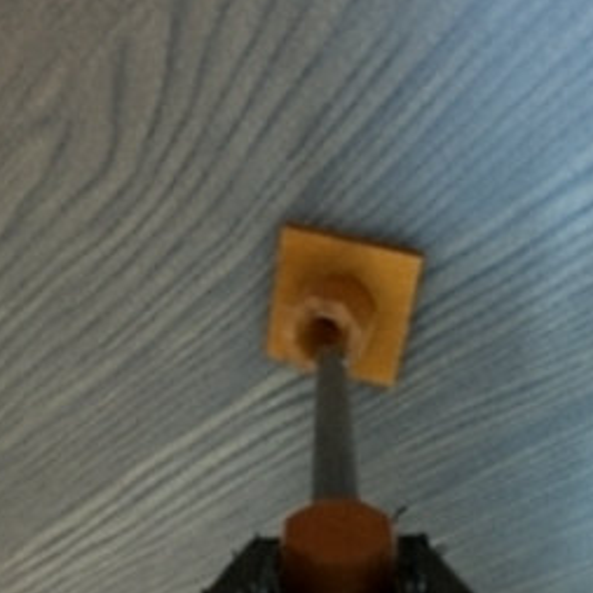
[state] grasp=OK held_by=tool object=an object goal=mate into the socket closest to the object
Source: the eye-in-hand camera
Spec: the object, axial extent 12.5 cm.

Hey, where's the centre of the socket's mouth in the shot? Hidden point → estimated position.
(320,338)
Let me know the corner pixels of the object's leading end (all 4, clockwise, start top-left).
(319,343), (343,343), (343,365), (320,366)
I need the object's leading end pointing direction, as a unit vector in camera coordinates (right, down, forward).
[-0.02, -0.41, 0.91]
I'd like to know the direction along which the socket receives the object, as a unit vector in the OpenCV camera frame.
[0.21, -0.44, 0.87]
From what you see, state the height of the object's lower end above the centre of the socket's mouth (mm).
13.1 mm
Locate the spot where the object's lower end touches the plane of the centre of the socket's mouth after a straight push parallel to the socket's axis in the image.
(340,339)
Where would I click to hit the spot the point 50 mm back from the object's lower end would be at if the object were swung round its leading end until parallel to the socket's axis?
(283,435)
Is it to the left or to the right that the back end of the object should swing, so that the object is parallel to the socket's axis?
Left
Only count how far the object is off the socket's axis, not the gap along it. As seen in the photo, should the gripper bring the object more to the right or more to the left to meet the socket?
It should bring it more to the left.
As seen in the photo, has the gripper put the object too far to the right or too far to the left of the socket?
It has put it too far to the right.
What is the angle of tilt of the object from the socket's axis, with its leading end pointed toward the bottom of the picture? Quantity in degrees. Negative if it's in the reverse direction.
+3
